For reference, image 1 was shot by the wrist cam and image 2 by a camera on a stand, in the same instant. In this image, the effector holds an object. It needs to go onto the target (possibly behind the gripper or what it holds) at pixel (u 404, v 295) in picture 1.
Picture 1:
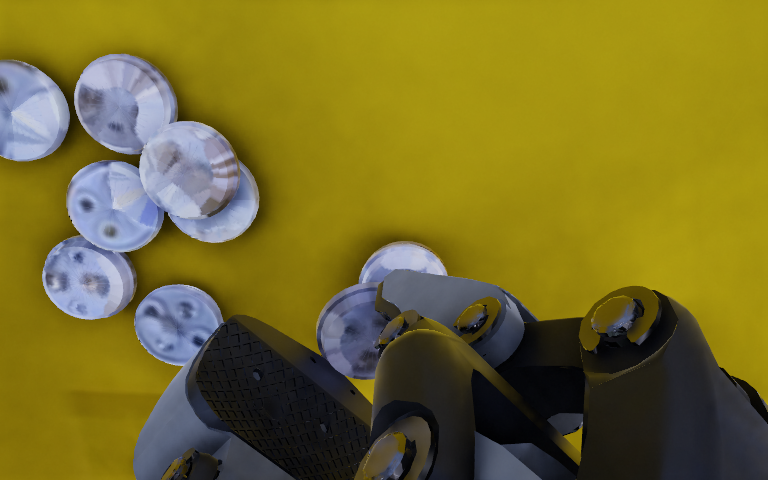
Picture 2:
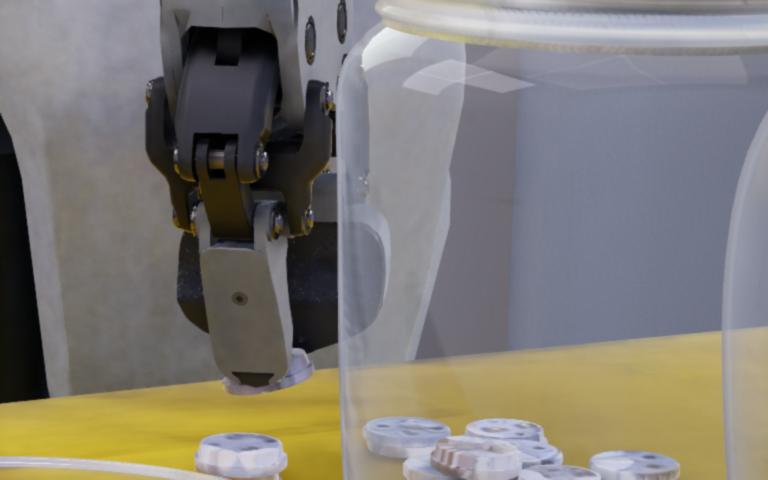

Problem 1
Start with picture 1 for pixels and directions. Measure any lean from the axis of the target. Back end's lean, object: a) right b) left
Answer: a

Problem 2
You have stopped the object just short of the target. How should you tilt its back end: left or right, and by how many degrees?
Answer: Left, 10.9°

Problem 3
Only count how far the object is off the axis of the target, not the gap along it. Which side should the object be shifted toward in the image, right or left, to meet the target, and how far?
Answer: Right, 9.5 mm

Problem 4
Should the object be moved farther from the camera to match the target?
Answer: No

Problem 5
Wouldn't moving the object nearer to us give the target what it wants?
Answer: Yes

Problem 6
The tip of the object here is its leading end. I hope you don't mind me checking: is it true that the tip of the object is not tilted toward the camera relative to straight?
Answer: No

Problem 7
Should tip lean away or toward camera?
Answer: away

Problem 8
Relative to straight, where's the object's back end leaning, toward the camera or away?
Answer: It's leaning away from the camera.
